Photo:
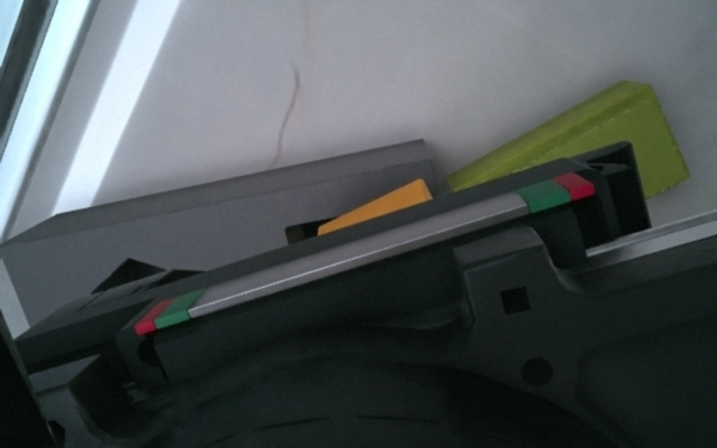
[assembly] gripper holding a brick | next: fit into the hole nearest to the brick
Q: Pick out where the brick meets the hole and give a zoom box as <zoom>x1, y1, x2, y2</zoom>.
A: <zoom>190, 20, 580, 410</zoom>
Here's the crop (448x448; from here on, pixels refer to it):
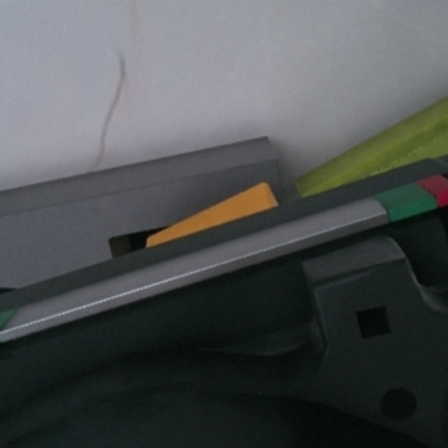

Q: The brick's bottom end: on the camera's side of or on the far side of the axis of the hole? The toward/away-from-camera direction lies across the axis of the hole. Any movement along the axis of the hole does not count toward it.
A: Camera's side

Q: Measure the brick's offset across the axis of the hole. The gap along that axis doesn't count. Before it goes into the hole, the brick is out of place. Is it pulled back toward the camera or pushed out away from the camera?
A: Pulled back

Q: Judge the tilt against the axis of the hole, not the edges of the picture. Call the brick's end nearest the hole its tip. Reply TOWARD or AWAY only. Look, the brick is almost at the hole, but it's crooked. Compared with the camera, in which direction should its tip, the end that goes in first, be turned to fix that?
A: AWAY

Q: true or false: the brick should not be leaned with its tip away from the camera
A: false

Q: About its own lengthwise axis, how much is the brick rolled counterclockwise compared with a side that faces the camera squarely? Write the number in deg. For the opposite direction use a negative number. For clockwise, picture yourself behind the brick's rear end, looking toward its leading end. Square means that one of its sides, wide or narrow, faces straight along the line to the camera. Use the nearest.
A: 20

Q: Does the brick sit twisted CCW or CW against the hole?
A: It sits twisted 15° CCW.
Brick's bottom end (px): [234, 264]
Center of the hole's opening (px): [188, 287]
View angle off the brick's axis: 26°
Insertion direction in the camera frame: [0.03, -0.29, 0.96]
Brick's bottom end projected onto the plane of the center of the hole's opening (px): [233, 258]
